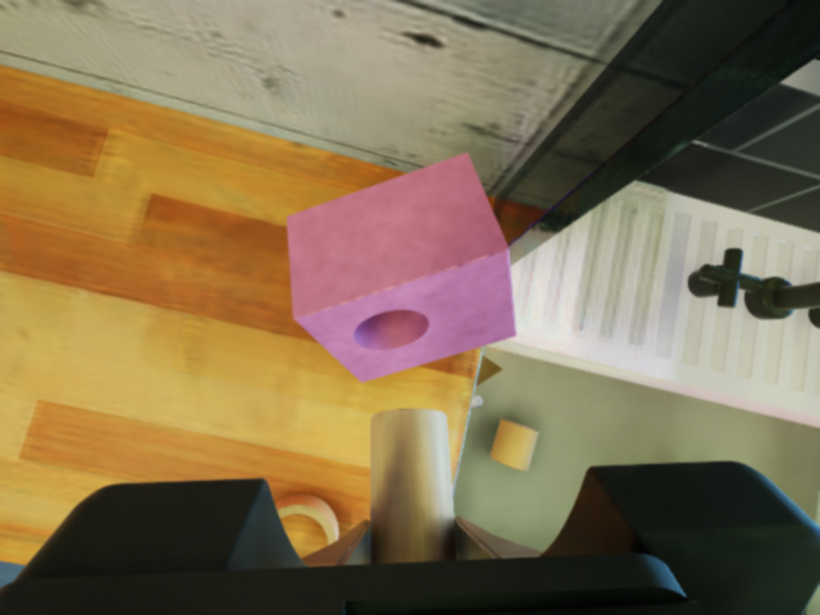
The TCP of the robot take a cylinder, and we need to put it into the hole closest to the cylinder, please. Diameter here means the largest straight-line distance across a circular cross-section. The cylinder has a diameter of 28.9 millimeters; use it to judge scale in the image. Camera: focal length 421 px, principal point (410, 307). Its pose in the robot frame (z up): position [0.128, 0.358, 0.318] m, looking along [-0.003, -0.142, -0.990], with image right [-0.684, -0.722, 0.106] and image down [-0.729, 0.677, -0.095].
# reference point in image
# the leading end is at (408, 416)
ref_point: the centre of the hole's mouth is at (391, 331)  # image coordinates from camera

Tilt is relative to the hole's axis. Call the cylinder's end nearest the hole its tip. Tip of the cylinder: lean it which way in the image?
Left
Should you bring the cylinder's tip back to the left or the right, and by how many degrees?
The left, 10°
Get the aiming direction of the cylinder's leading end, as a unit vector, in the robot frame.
[0.68, -0.64, -0.35]
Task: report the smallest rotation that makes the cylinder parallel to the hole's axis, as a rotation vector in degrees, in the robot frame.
[7, 3, 8]
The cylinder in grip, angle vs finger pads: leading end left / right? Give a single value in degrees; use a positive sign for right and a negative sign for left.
0
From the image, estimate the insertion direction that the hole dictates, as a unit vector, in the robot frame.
[0.74, -0.49, -0.47]
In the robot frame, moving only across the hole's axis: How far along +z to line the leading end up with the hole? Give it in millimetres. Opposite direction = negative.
+10.6
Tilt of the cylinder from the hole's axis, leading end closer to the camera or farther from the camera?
Closer
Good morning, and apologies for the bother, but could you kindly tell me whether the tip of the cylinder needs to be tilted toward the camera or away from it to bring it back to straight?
Away
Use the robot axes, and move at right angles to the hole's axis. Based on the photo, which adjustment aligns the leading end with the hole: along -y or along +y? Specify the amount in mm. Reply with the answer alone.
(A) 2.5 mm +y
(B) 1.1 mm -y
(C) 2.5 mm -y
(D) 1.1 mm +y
C
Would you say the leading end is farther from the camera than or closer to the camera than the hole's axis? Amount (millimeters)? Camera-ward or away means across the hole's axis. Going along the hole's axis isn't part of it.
11.9 mm farther
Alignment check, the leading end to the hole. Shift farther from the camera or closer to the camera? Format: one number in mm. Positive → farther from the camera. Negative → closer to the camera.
-11.9
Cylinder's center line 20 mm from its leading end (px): (410, 472)
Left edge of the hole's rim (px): (353, 339)
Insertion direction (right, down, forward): [-0.20, -0.82, 0.53]
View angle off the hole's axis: 61 degrees
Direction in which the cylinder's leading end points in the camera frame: [-0.04, -0.90, 0.44]
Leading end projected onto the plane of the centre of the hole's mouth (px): (393, 344)
